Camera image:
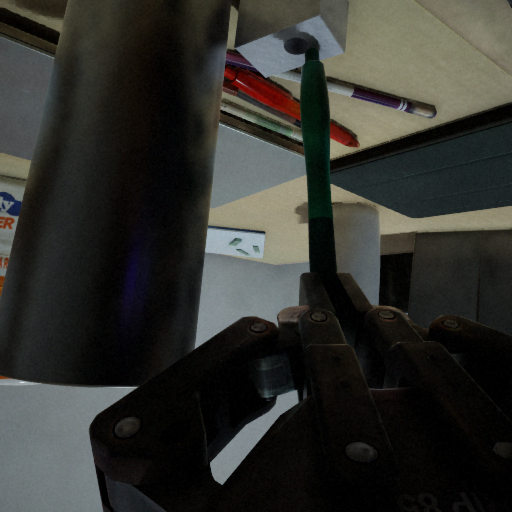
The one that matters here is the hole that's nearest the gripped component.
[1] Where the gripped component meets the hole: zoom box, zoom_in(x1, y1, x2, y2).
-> zoom_in(260, 40, 370, 150)
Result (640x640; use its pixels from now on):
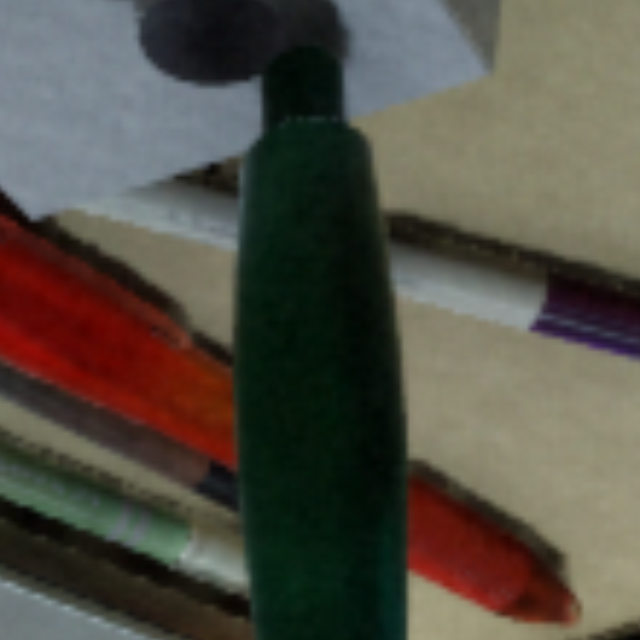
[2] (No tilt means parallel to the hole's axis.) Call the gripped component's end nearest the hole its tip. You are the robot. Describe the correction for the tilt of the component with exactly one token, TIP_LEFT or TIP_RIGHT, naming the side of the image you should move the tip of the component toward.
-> TIP_RIGHT
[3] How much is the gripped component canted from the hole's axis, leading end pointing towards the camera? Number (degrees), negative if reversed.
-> -5
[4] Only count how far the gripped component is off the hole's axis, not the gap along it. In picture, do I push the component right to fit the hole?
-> No
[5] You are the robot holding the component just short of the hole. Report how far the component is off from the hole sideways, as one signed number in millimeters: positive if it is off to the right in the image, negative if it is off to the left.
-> +7.9 mm
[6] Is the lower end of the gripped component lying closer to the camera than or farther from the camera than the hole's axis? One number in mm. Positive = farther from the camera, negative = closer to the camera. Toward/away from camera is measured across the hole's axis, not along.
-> 1.3
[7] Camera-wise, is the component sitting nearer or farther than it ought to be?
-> farther
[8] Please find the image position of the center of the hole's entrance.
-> [211, 37]
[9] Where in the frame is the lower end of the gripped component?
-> [301, 67]
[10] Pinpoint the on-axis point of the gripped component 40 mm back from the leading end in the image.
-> [323, 487]
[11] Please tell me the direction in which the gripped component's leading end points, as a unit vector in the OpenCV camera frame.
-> [-0.01, -0.97, 0.24]
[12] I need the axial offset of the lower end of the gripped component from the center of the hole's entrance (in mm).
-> 1.3 mm
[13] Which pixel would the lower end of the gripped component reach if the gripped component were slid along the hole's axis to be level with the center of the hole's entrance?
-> [303, 53]
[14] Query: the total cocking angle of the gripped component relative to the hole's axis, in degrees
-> 8 degrees
